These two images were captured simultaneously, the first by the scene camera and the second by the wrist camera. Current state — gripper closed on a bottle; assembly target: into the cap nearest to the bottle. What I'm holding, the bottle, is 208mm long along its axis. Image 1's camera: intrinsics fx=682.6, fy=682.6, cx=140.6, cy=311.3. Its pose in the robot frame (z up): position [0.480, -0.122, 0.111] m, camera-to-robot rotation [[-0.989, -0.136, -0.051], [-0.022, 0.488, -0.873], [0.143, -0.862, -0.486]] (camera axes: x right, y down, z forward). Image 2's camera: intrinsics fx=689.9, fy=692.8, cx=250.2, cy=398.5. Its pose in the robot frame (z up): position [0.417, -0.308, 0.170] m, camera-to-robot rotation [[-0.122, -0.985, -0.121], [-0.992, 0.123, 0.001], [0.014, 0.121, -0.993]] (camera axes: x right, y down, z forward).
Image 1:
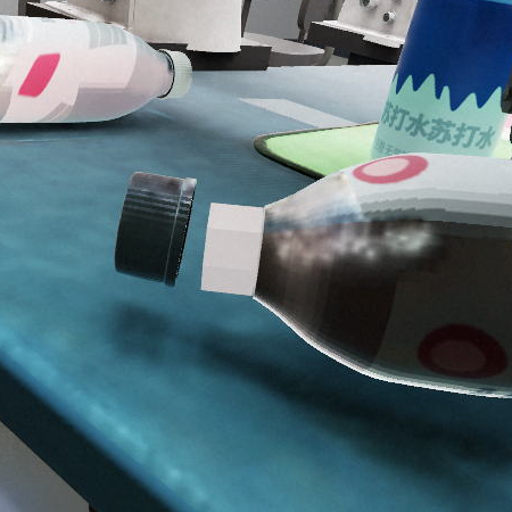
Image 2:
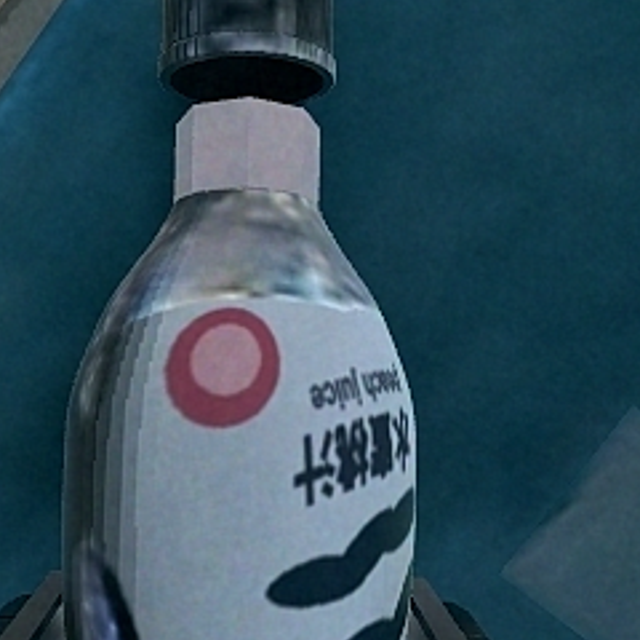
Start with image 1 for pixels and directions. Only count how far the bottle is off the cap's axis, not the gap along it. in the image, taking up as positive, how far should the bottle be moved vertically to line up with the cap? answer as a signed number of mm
+2 mm
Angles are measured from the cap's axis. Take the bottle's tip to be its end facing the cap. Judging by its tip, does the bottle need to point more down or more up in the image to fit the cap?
up
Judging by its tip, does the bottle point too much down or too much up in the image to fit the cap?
down
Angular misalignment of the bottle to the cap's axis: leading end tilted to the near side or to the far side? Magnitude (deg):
3 degrees to the far side
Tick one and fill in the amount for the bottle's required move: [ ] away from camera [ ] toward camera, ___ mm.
Toward camera, 1 mm
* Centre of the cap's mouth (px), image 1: (185, 234)
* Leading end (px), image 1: (206, 246)
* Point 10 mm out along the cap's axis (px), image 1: (217, 240)
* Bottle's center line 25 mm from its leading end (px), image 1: (289, 255)
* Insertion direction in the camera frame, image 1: [-0.98, -0.20, 0.06]
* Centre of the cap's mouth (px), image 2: (246, 84)
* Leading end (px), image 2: (248, 126)
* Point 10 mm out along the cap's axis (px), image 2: (246, 138)
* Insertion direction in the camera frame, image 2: [0.01, -0.99, -0.12]
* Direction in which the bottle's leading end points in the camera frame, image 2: [0.02, -1.00, -0.03]
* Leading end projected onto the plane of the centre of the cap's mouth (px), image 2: (248, 88)
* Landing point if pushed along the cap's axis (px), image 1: (183, 242)
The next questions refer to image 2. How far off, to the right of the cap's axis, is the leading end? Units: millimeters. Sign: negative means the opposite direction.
0
